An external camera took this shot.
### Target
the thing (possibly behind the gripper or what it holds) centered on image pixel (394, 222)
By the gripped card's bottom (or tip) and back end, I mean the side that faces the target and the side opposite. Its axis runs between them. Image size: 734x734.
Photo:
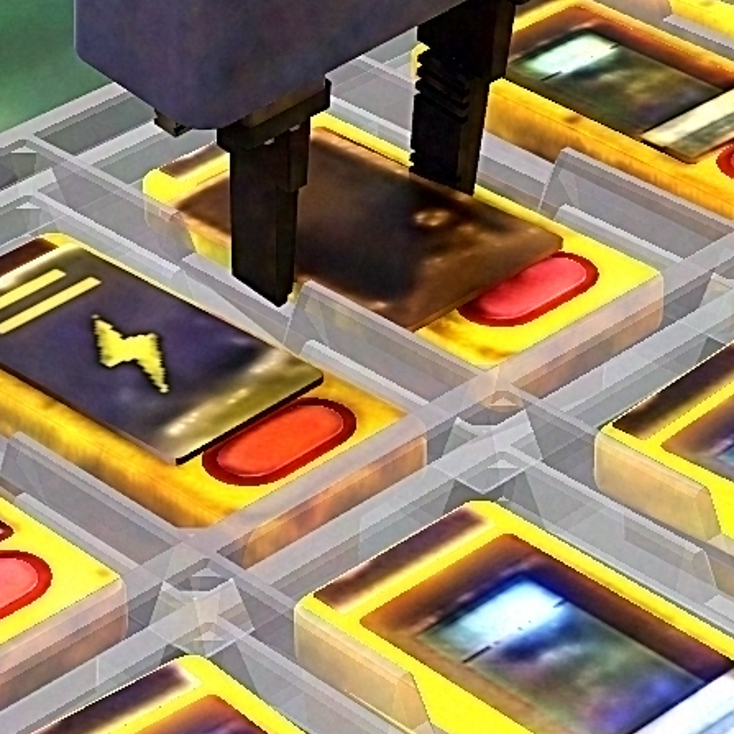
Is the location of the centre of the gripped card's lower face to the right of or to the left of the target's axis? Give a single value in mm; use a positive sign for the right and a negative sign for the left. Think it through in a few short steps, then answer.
Bottom at (357, 229), target at (394, 222)
Gap along the axis ≈ 5.3 mm
Pushed straight on, it lands at (358, 248)
Its miss has a component of 37.0 px to the left
Scale that way ≈ 4.07 px/mm
Offset = 37.0 / 4.07 = 9.1 mm
So: -9.1

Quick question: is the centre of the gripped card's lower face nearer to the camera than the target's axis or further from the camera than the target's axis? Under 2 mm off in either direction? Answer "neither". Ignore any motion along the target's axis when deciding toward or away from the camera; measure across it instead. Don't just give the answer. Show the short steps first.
Bottom at (357, 229), target at (394, 222)
Gap along the axis ≈ 5.3 mm
Pushed straight on, it lands at (358, 248)
Its miss has a component of 25.6 px nearer to the camera
Scale that way ≈ 2.06 px/mm
Offset = 25.6 / 2.06 = 12.4 mm
So: nearer

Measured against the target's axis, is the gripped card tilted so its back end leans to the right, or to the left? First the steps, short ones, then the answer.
Bottom at (357, 229)
10 mm back along its center line: (356, 193)
If it were straight, that would be at (357, 193)
The difference has a component of 1.2 px to the left
At about 4.14 px/mm, that's 1.2 / 4.14 = 0.3 mm
Its back end leans asin(0.3 / 10) = 2° that way, so its bottom points to the right
So: left

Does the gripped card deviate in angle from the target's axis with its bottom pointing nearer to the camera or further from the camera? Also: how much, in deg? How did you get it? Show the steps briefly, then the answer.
If it were straight, the gripped card would be seen about 60° from end-on
It's seen about 60° from end-on
Its back end leans 60 - 60 = 0°
So: 0 degrees

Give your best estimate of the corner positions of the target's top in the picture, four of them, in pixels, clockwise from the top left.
(134, 175), (298, 97), (672, 271), (505, 366)

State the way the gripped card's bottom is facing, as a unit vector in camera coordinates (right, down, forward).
[0.07, 0.85, 0.53]

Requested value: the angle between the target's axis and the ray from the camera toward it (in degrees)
60

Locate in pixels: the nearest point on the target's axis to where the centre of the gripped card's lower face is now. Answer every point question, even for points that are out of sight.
(394, 203)

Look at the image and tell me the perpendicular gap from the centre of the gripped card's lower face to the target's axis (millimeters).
15.4
